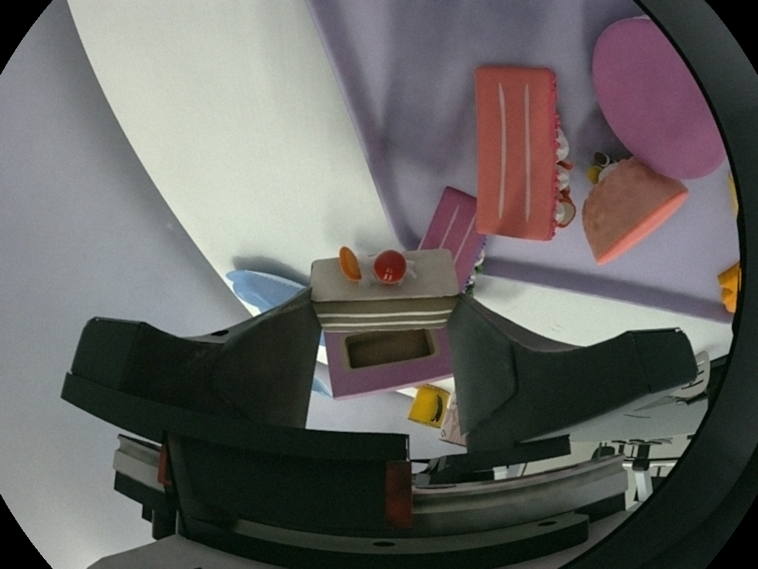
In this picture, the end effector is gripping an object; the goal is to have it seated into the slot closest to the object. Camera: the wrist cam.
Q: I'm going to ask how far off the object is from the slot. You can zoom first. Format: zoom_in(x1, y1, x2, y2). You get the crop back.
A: zoom_in(260, 220, 450, 410)
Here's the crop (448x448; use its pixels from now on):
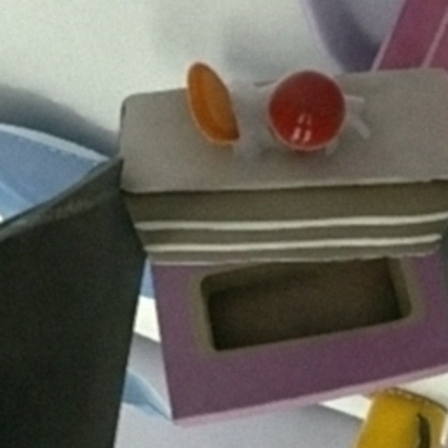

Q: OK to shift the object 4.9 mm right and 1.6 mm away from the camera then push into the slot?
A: Not yet. Swing the object's rear end 3 deg toward the camera, pivoting on its leading end. Turn it 8 deg counterclockwise, as seen from its rear end. Then make that move, and push it straight in.

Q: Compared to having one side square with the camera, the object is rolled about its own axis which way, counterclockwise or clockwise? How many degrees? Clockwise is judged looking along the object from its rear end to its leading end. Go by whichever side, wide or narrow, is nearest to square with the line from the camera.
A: Counterclockwise, 6 deg

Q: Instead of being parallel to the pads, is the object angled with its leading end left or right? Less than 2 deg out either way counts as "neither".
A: neither

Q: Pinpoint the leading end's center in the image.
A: [288, 211]

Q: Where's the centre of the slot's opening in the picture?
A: [305, 296]

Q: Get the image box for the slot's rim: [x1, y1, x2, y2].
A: [197, 235, 414, 357]

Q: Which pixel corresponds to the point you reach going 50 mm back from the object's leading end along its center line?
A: [293, 79]

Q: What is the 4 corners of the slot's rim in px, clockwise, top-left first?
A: [197, 273], [393, 235], [414, 316], [211, 357]

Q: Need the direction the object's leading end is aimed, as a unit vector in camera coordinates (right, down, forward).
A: [-0.01, 0.51, 0.86]

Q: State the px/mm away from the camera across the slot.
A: 2.9

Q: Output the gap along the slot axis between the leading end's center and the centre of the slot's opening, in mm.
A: 75.4 mm

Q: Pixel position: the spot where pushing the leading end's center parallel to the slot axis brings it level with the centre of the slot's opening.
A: [290, 300]
